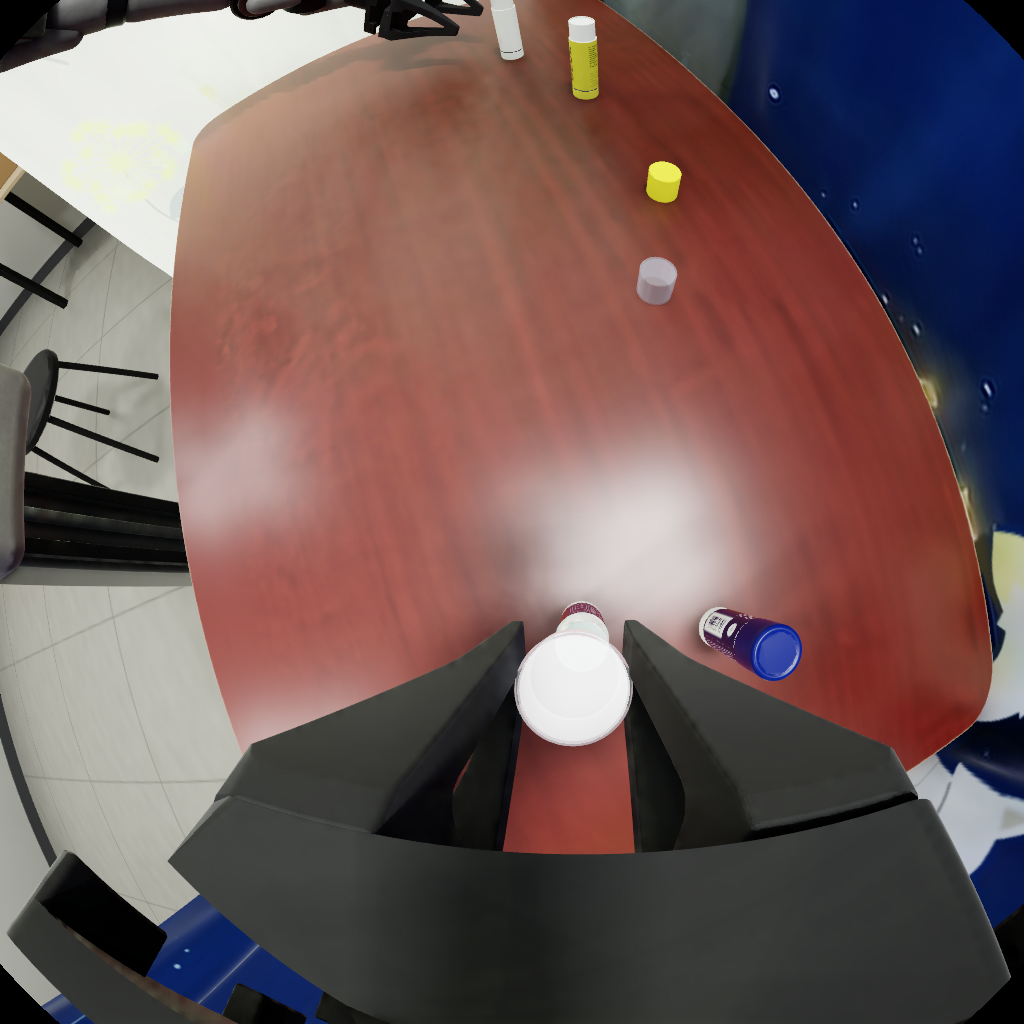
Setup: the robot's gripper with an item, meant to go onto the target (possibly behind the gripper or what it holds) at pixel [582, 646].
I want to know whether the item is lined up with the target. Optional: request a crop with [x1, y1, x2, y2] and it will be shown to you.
[500, 580, 680, 760]
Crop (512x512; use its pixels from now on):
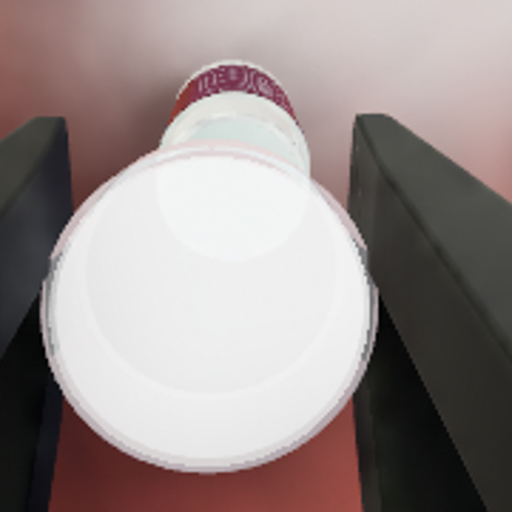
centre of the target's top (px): (233, 188)
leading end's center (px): (211, 272)
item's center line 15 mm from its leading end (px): (210, 295)
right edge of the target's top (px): (310, 187)
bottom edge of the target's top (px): (232, 262)
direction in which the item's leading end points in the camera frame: [0.14, 0.22, 0.97]
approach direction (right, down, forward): [0.14, 0.11, 0.98]
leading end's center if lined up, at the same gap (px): (234, 320)
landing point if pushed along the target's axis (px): (218, 157)

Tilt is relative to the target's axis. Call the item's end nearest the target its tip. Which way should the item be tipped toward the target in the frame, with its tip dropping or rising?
rising

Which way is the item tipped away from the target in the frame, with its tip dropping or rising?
dropping

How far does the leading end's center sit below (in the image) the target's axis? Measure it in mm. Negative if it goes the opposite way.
-4.6

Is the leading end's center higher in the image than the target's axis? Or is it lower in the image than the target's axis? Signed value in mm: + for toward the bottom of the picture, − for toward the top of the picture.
-4.6
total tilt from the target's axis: 6°
